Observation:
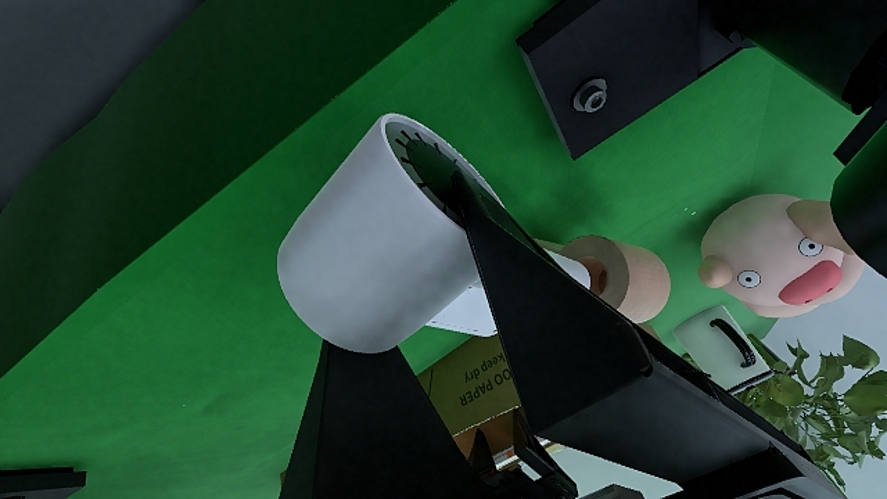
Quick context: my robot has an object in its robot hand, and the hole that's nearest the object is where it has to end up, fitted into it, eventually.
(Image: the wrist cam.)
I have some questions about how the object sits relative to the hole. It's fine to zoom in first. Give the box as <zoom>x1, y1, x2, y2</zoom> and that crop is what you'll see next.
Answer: <zoom>510, 220, 650, 360</zoom>
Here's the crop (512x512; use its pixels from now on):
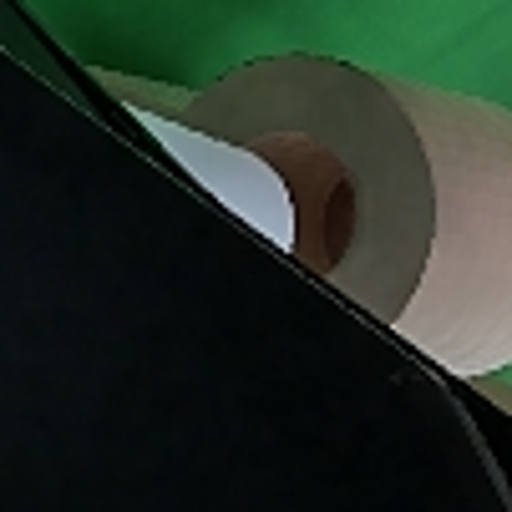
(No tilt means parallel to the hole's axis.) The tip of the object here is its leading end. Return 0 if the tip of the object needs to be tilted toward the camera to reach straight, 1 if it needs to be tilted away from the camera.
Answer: 0
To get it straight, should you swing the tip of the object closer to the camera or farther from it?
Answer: closer
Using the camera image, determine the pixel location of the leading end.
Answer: (216, 228)
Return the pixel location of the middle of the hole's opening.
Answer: (280, 211)
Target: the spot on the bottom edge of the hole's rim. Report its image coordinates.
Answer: (270, 292)
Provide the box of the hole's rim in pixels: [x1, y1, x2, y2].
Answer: [210, 131, 356, 292]
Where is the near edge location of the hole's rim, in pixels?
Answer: (356, 221)
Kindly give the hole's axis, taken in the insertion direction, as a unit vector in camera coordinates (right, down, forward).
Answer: [0.75, 0.12, 0.65]
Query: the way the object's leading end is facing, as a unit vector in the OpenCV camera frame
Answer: [0.63, 0.18, 0.75]
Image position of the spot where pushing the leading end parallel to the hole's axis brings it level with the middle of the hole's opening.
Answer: (273, 235)
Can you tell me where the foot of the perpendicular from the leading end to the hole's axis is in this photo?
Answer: (224, 203)
